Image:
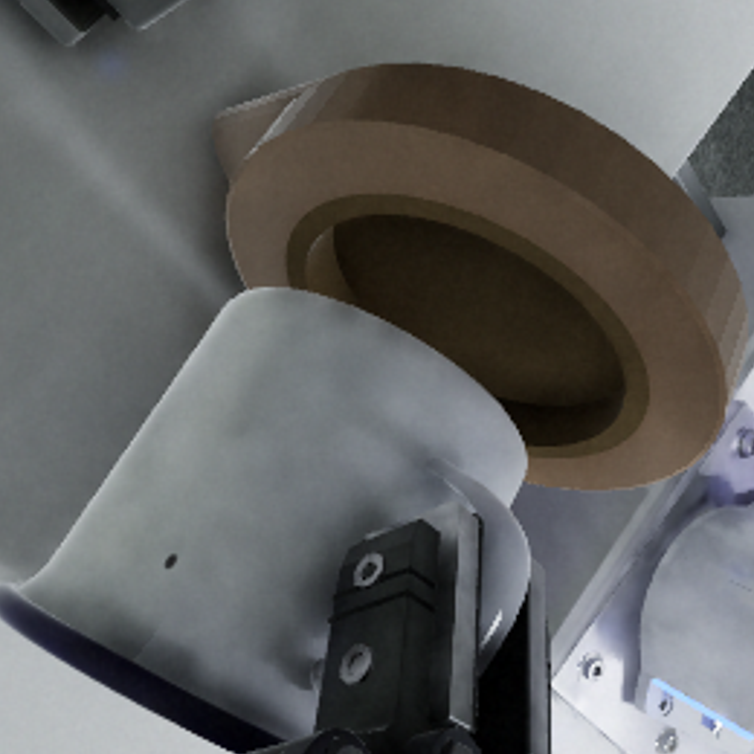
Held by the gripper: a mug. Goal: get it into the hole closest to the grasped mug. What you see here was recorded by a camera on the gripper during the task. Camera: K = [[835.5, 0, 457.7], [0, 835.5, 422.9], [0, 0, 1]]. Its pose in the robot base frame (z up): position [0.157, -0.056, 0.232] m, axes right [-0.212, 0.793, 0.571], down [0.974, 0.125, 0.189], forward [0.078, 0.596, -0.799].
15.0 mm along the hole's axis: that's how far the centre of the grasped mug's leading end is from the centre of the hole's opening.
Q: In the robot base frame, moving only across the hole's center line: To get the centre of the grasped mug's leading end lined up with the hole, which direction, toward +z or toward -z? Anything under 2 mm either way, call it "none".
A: +z
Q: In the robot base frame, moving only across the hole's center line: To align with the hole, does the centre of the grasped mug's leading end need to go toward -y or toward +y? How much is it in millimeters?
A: +y, 6 mm
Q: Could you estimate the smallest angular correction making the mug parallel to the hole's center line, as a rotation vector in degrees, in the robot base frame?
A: [-2, -6, -3]
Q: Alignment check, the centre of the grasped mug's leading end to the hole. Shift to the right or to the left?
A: Right
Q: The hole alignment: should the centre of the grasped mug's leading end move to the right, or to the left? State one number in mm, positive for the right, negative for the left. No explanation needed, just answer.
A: +11
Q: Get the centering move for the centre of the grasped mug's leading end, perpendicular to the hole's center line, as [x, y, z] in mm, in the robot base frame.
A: [-0.6, 6.0, 12.8]
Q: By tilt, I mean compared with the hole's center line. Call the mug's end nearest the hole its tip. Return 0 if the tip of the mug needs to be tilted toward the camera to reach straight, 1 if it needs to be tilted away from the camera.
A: 1
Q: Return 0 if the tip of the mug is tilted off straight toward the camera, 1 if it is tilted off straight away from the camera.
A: 0
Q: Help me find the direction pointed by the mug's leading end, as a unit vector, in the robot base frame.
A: [-0.88, 0.45, -0.17]
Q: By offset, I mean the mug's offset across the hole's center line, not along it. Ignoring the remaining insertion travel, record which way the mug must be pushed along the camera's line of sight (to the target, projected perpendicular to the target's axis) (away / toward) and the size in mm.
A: Toward, 8 mm
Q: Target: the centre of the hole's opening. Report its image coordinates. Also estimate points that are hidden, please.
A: (459, 346)
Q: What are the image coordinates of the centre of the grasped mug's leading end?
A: (382, 384)
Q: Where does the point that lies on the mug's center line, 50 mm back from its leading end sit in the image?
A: (275, 569)
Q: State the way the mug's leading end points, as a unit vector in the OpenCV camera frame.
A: [0.44, -0.83, 0.33]
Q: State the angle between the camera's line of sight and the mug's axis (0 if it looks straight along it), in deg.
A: 71°
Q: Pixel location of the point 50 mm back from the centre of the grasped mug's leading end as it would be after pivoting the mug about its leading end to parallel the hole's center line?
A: (278, 565)
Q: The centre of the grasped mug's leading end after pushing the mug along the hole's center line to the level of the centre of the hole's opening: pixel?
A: (409, 338)
